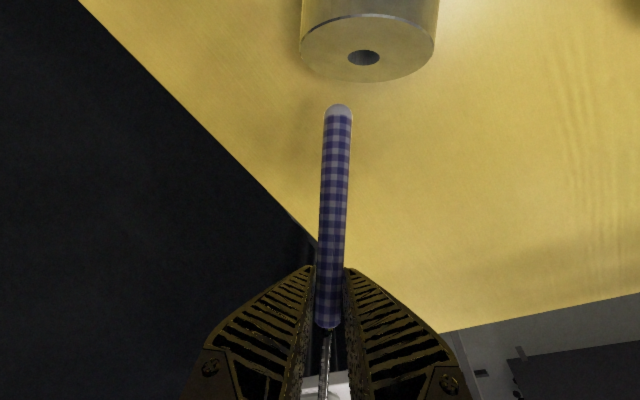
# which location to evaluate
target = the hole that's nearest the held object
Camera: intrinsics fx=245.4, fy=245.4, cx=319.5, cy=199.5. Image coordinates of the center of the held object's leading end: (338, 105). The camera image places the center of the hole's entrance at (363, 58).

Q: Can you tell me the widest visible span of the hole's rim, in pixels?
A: 32
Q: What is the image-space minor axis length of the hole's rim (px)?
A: 16
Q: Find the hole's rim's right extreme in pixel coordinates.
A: (379, 58)
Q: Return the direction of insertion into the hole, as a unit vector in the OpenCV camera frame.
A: [0.08, -0.99, -0.09]
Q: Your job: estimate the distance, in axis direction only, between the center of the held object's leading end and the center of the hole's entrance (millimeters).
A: 21.0
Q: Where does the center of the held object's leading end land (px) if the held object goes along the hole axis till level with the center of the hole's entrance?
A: (342, 59)
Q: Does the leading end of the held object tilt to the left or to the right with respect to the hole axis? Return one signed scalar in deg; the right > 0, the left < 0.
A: -1.9
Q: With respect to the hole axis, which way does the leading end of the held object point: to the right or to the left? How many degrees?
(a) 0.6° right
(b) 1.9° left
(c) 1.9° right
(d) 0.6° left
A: b
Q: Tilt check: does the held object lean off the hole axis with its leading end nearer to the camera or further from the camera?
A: further
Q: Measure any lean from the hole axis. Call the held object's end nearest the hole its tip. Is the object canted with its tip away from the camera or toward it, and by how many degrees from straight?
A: Tip away from the camera, 13.5°
